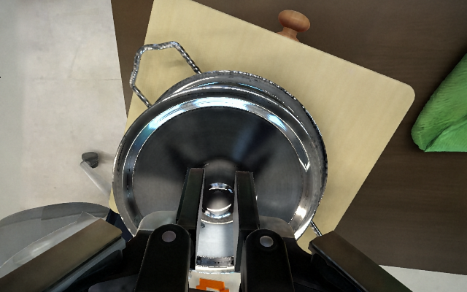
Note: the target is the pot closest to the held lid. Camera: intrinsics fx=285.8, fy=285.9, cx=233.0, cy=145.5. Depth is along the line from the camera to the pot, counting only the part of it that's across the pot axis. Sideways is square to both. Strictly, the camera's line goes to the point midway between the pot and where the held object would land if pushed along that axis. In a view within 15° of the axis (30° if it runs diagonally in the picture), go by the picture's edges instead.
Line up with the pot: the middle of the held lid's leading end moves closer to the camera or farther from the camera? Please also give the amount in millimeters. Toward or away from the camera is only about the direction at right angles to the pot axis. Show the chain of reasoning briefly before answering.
Leading end at [218, 188], pot at [226, 170]
Gap along the axis ≈ 12.2 mm
Pushed straight on, it lands at [224, 177]
Its miss has a component of 7.9 px farther from the camera
Scale that way ≈ 1.72 px/mm
Offset = 7.9 / 1.72 = 4.6 mm
Final answer: 4.6 mm closer
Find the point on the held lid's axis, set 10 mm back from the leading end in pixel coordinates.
[218, 199]
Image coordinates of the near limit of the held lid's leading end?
[265, 95]
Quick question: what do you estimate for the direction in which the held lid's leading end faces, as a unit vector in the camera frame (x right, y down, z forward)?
[-0.03, -0.34, 0.94]
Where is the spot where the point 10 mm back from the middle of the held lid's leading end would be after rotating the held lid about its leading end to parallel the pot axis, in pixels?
[213, 199]
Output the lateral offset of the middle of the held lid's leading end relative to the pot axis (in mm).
4.7
